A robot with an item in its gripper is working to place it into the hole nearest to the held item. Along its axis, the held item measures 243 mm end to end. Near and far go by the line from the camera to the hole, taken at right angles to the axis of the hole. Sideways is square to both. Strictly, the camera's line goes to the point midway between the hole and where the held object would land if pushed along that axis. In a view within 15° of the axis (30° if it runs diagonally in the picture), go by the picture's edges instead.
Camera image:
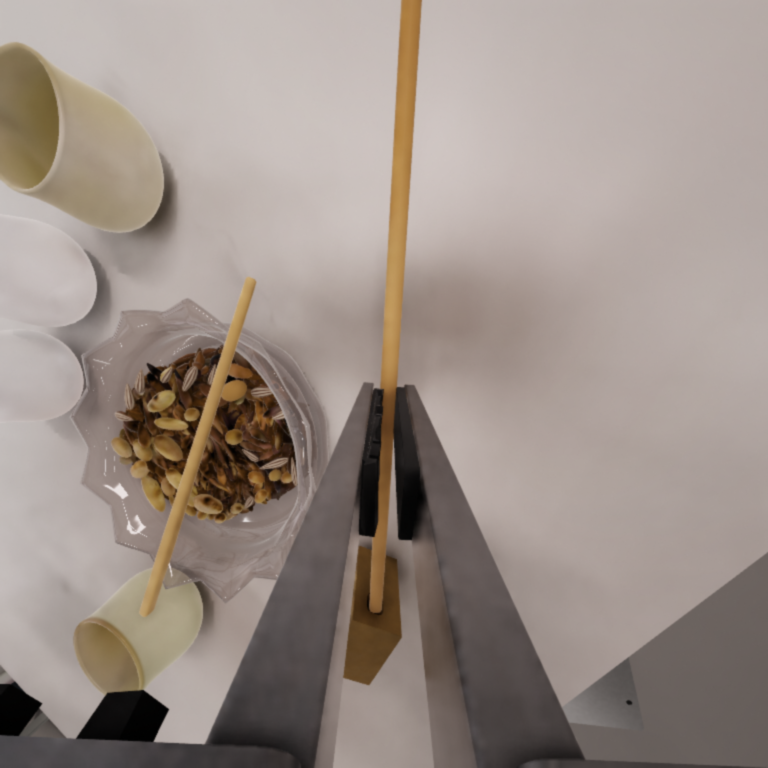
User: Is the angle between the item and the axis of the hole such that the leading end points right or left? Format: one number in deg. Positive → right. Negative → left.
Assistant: 16
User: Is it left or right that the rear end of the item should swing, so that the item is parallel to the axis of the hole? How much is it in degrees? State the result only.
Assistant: right, 16°
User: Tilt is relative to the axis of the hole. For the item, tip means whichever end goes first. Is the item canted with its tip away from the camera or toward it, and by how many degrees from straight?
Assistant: Tip away from the camera, 16°
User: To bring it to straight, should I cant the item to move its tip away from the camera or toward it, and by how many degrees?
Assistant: Tip toward the camera, 16°
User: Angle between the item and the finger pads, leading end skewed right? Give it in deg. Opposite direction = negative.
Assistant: 0
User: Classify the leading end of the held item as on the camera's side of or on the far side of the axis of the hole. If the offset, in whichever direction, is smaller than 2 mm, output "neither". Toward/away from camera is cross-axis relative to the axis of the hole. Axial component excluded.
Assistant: camera's side
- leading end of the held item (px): [375, 606]
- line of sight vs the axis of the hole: 40°
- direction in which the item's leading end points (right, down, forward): [-0.05, 0.94, 0.34]
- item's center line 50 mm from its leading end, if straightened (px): [416, 540]
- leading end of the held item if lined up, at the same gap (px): [376, 601]
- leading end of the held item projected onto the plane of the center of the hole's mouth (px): [374, 608]
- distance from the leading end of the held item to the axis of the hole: 2.8 mm
